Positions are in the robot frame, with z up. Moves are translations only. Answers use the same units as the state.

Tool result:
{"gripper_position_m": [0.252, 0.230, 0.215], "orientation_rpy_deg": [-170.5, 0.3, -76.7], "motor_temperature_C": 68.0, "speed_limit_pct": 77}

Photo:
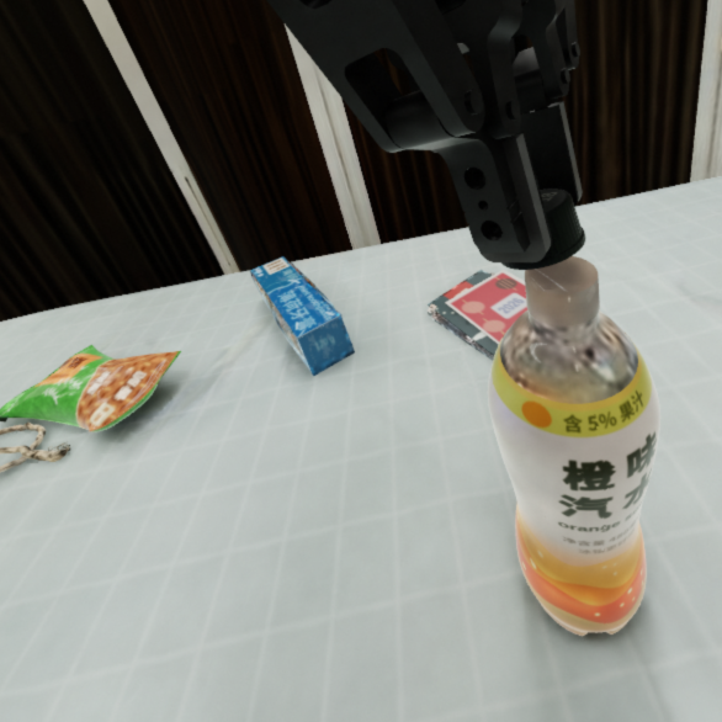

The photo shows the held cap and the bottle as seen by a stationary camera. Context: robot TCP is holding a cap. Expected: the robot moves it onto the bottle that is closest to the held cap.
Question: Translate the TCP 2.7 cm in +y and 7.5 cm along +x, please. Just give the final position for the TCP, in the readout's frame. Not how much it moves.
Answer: [0.327, 0.257, 0.215]
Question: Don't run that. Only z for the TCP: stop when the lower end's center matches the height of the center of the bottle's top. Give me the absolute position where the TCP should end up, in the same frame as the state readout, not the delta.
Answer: [0.252, 0.230, 0.205]
